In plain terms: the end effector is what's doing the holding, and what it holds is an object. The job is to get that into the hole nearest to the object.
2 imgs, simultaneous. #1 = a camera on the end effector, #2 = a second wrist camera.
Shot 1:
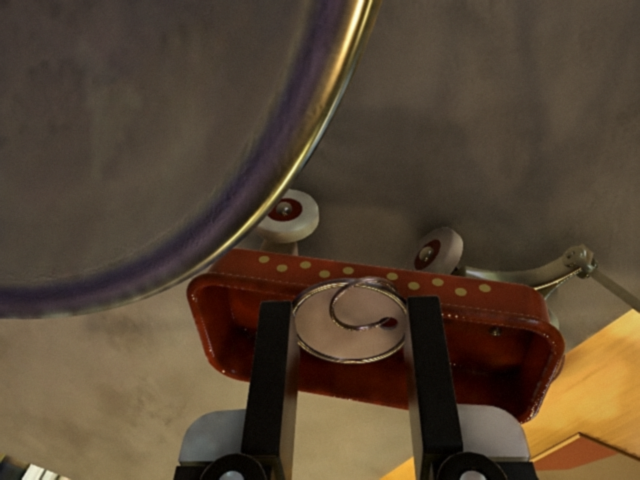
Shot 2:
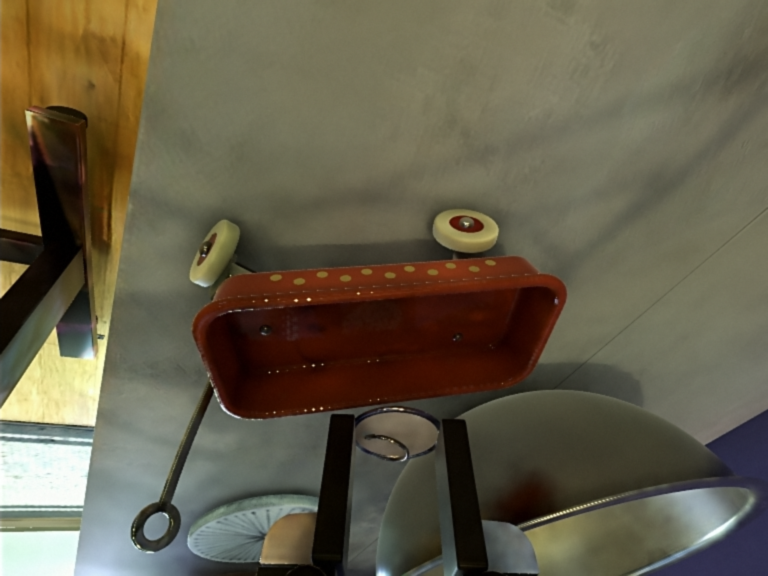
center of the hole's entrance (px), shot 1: (361, 357)
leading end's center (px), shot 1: (353, 316)
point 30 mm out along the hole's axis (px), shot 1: (341, 458)
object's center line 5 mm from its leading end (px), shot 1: (353, 333)
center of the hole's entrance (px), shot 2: (391, 355)
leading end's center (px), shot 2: (393, 429)
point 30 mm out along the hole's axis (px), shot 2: (416, 456)
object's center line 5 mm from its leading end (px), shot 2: (393, 444)
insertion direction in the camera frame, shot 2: [-0.17, -0.63, 0.75]
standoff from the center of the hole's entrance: 7.7 mm
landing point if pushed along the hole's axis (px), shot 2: (389, 408)
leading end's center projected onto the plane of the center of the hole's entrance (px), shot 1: (359, 293)
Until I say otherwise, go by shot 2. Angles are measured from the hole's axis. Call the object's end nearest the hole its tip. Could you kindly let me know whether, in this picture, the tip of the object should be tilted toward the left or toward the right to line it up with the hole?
The tip should be tilted toward the left.
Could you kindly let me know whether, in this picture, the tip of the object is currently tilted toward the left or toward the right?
The tip is tilted toward the right.
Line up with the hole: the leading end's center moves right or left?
right
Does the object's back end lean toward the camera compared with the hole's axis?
yes
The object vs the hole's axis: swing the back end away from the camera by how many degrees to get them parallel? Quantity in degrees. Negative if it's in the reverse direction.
2
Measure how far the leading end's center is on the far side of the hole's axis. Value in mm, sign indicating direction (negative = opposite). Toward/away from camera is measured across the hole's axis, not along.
26.9
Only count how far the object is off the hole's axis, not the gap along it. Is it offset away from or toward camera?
Away
